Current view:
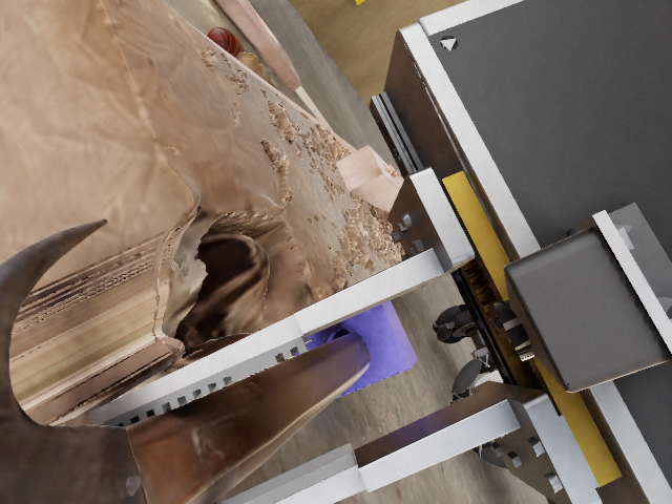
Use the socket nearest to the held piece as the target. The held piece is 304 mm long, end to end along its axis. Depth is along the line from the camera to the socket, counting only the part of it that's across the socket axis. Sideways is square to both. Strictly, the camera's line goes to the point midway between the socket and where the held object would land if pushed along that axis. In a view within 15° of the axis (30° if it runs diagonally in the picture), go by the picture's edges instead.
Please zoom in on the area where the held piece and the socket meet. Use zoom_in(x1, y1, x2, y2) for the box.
zoom_in(290, 280, 410, 400)
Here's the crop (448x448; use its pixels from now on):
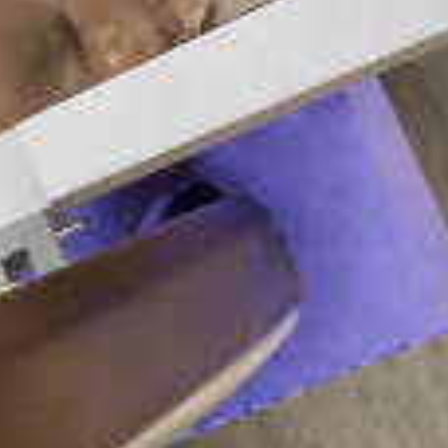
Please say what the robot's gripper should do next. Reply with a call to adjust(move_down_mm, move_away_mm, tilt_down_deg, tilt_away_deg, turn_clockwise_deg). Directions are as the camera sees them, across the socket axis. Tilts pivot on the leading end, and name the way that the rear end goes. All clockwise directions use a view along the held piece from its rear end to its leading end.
adjust(-6.2, 8.3, 0, 5, 0)
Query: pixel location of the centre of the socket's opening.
(200, 260)
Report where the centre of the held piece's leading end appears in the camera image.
(245, 269)
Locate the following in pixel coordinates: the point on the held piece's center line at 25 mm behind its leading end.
(219, 284)
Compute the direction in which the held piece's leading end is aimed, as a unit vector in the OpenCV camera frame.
[0.24, 0.10, 0.97]
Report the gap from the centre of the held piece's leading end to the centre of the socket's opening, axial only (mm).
1.6 mm
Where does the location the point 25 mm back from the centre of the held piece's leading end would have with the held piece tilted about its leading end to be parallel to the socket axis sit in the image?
(210, 290)
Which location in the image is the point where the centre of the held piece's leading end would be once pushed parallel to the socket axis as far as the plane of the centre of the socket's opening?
(247, 267)
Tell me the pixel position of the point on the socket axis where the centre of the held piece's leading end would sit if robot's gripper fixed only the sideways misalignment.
(198, 261)
